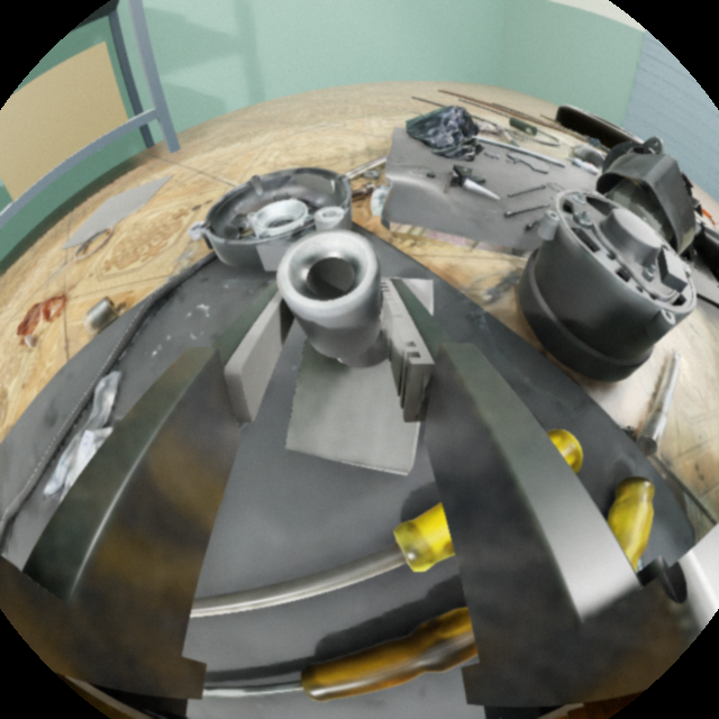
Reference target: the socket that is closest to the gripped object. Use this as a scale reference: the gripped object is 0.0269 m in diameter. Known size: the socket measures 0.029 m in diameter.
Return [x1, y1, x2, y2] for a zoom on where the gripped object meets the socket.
[260, 240, 440, 420]
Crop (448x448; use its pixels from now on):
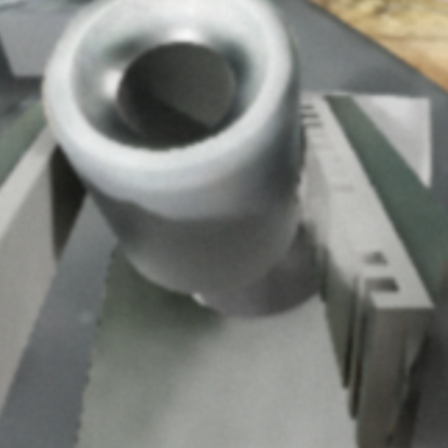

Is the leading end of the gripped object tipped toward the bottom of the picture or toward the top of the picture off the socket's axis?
Down

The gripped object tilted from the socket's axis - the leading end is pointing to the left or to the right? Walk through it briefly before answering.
Leading end at (206, 204)
30 mm back along its center line: (174, 87)
If it were straight, that would be at (128, 104)
The difference has a component of 44.1 px to the right
At about 8.88 px/mm, that's 44.1 / 8.88 = 5.0 mm
Its rear end leans asin(5.0 / 30) = 10° that way, so its leading end points to the left
So: Left

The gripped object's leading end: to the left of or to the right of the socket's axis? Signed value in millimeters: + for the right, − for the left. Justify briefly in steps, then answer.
Leading end at (206, 204), socket at (256, 223)
Gap along the axis ≈ 9.0 mm
Pushed straight in, it lands at (222, 225)
Its miss has a component of 34.0 px to the left
Scale that way ≈ 6.39 px/mm
Offset = 34.0 / 6.39 = 5.3 mm
So: -5.3

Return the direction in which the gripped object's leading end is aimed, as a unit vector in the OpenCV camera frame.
[0.06, 0.30, 0.95]
